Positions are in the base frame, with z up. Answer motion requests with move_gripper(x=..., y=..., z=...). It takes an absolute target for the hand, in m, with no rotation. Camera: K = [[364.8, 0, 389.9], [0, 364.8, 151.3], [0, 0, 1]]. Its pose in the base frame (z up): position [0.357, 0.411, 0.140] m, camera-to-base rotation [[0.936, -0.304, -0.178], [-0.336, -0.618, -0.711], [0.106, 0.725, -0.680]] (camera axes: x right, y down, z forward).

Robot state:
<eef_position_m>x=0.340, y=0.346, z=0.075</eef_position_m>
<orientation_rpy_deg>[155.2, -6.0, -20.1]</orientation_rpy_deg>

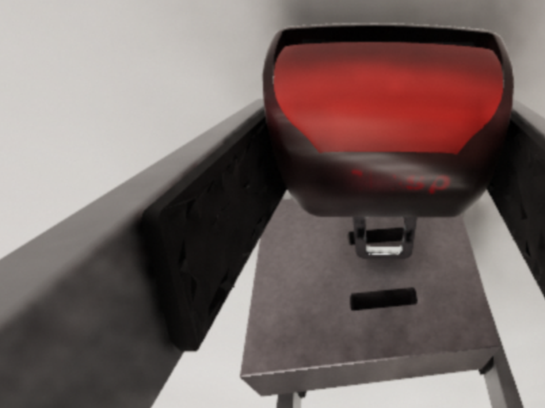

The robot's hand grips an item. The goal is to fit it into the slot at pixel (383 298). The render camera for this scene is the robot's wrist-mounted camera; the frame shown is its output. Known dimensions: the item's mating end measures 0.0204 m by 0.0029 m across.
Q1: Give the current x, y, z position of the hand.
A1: x=0.340, y=0.346, z=0.075
